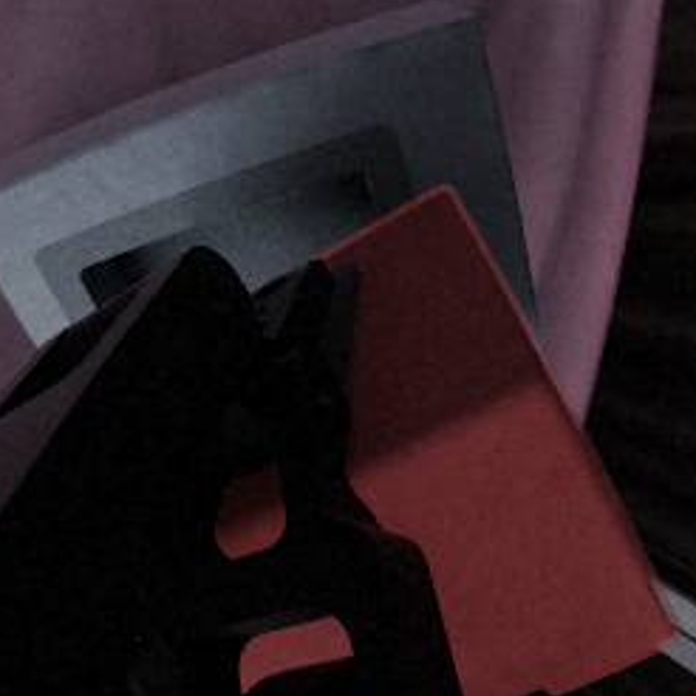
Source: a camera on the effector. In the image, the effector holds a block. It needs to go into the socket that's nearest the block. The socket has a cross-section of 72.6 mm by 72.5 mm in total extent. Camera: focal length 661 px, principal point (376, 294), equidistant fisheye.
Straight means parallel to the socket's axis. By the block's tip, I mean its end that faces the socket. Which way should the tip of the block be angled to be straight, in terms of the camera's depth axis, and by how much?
Toward the camera, 4°
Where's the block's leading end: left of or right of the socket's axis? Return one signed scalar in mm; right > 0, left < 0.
+26.3
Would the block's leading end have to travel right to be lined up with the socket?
No
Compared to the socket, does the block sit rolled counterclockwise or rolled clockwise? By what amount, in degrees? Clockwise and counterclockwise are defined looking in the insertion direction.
Counterclockwise, 14°
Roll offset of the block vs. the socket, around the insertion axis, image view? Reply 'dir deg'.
ccw 14
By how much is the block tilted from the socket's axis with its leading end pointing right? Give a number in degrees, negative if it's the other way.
+5
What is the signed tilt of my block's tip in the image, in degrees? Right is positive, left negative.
5°
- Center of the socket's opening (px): (268, 343)
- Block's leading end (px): (384, 379)
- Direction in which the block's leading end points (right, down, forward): [-0.06, -0.45, 0.89]
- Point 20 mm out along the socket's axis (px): (270, 393)
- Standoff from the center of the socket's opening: 18.5 mm
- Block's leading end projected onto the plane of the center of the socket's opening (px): (372, 334)
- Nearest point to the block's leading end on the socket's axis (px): (270, 389)
